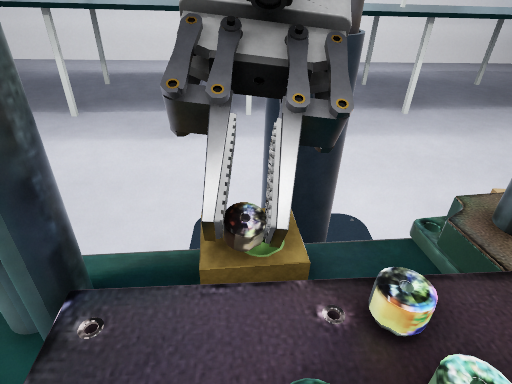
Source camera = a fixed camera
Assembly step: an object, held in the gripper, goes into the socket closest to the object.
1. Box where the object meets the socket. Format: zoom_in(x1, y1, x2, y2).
zoom_in(170, 150, 300, 280)
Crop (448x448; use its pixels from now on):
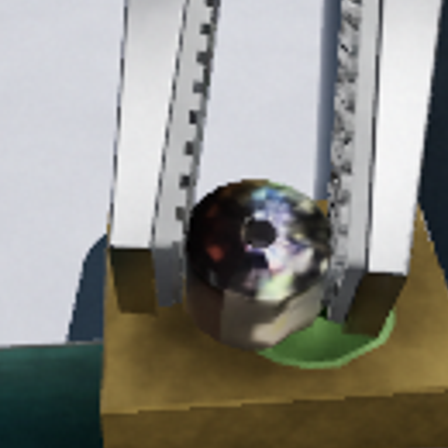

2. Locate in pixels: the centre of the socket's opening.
[311, 309]

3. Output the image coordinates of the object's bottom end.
[250, 307]

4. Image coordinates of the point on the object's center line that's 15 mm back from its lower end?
[258, 241]

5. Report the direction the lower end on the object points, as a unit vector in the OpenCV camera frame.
[-0.10, 0.66, 0.74]

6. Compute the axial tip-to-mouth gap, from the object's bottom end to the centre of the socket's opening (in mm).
4 mm

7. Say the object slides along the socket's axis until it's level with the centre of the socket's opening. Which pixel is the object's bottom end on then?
[250, 329]

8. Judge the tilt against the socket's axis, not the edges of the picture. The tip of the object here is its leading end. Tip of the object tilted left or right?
Left

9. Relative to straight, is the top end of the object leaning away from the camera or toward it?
It leans 16 degrees toward the camera.

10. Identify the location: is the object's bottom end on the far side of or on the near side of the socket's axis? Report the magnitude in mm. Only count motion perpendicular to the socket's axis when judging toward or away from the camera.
Near side, 5 mm

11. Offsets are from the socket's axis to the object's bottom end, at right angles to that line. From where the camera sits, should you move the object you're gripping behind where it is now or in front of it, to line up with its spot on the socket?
Behind

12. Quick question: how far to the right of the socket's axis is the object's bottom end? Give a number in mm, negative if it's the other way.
-8

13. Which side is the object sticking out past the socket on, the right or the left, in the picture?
left

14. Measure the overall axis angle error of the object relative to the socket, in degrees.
16 degrees
